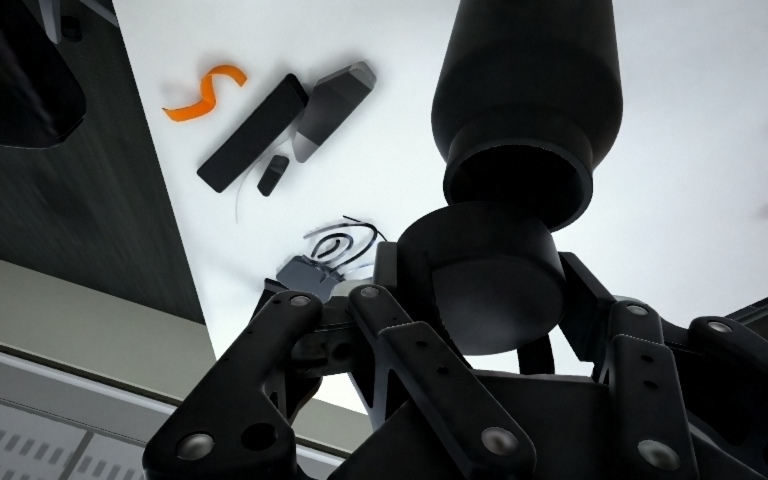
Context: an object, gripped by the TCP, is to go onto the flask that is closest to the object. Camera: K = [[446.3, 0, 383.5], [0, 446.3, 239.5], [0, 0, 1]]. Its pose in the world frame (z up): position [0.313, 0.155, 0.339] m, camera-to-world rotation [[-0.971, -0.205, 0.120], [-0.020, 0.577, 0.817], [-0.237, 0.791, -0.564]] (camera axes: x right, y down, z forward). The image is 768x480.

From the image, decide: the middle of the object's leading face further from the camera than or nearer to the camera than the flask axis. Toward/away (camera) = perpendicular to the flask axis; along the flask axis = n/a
Further
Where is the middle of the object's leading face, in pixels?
(471, 260)
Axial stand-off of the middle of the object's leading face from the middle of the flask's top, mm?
19 mm
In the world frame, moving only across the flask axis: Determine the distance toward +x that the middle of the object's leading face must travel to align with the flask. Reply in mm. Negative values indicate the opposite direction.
-10
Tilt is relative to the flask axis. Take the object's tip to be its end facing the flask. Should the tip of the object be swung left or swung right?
It should be swung right.
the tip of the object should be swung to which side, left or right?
right
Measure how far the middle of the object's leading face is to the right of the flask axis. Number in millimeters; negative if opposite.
-12
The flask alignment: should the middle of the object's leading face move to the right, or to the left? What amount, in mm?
12 mm right
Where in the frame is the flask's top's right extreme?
(591, 201)
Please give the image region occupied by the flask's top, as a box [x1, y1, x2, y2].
[442, 137, 592, 238]
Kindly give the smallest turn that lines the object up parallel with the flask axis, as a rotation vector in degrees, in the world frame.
[-9, 11, 0]
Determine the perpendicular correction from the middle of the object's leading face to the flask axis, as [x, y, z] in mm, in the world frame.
[-9.5, -19.7, 0.0]
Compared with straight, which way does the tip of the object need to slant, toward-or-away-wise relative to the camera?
Toward the camera
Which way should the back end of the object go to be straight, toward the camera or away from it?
Away from the camera, by 8°.
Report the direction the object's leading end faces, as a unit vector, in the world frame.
[0.19, 0.16, -0.97]
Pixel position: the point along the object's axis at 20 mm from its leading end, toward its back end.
(477, 304)
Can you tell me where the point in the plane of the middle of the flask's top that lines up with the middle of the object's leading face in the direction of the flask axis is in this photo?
(477, 222)
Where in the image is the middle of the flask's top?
(514, 194)
